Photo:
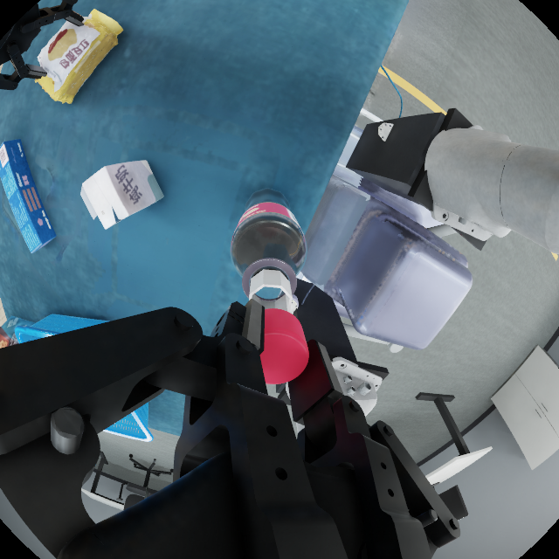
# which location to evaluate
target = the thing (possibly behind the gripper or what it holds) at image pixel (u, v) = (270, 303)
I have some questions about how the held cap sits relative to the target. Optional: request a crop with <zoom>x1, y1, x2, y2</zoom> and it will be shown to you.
<zoom>190, 250, 330, 390</zoom>
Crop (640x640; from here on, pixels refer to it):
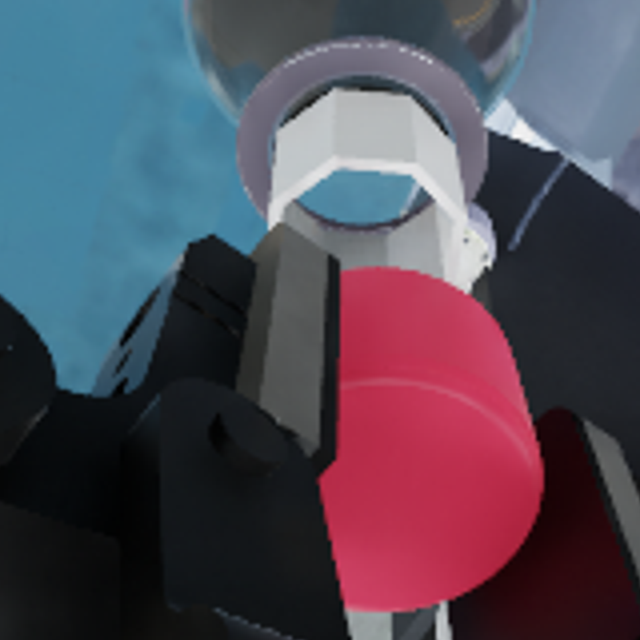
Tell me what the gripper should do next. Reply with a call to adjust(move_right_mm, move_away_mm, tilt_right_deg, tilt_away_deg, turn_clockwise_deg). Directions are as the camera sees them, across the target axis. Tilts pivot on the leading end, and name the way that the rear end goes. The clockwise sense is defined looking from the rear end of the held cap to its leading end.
adjust(-0.7, -6.0, -1, 10, 0)
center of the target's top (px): [365, 244]
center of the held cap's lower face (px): [376, 391]
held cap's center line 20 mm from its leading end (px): [384, 501]
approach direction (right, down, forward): [-0.05, -0.48, 0.88]
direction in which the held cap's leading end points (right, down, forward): [-0.06, -0.32, 0.95]
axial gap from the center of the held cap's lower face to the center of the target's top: 19.9 mm
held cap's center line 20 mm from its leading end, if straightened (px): [383, 528]
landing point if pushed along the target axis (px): [372, 284]
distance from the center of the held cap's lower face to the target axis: 6.1 mm
